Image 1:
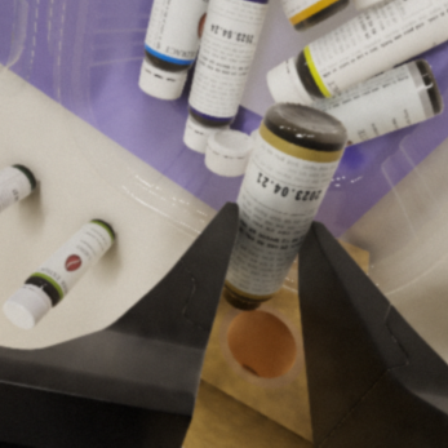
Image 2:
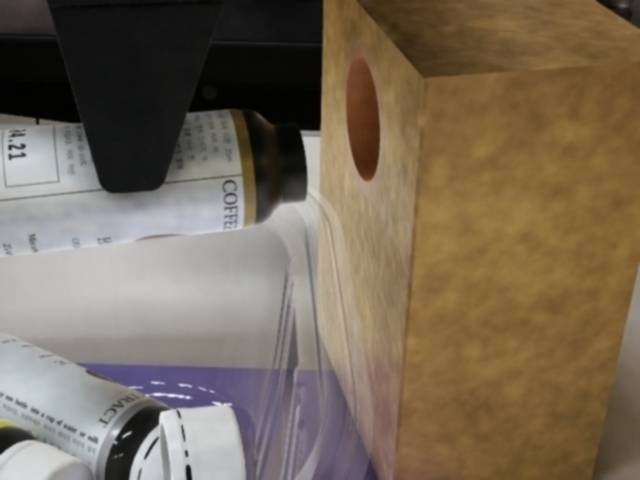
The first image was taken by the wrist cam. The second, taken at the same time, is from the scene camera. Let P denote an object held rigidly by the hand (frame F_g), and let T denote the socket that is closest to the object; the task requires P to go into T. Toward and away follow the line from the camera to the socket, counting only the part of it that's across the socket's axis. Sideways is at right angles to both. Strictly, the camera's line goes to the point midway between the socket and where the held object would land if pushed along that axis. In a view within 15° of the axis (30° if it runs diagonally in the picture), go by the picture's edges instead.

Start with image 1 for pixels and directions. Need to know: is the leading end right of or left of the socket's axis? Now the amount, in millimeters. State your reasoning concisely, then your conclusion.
Leading end at (243, 291), socket at (262, 341)
Gap along the axis ≈ 16.7 mm
Pushed straight in, it lands at (232, 319)
Its miss has a component of 35.3 px left
Scale that way ≈ 2.7 px/mm
Offset = 35.3 / 2.7 = 13.1 mm
Answer: Left, 13.1 mm
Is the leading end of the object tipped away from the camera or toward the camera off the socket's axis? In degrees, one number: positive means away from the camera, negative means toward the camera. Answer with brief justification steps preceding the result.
Leading end at (243, 291)
50 mm back along its center line: (285, 178)
If it were straight, that would be at (284, 179)
The difference has a component of 1.5 px away from the camera
At about 1.71 px/mm, that's 1.5 / 1.71 = 0.9 mm
Its rear end leans asin(0.9 / 50) = 1° that way, so its leading end points toward the camera
Answer: -1
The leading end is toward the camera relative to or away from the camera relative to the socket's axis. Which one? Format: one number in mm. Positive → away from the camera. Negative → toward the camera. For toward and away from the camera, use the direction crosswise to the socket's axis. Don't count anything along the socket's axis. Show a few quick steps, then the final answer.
Image 1: leading end at (243, 291), socket at (262, 341)
Image 2: leading end at (298, 162), socket at (362, 119)
Let g be the gap along the axis, d the offset away from image 1's camera, and s the offset to the right in image 1
s ≈ -13.1 mm
In image 1 it looks 11.0 mm out along the axis: 0.59 g + 0.8 d + 0.06 s = 11.0
In image 2 it looks 13.2 mm out along the axis: 0.97 g + 0.11 d + 0.24 s = 13.2
Solving: g = 16.6 mm, d = 2.5 mm
Answer: 2.5
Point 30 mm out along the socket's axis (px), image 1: (286, 288)
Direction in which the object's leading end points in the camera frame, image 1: [-0.23, 0.84, 0.50]
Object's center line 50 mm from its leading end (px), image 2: (41, 189)
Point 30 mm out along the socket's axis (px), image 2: (222, 130)
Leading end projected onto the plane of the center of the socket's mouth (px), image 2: (378, 155)
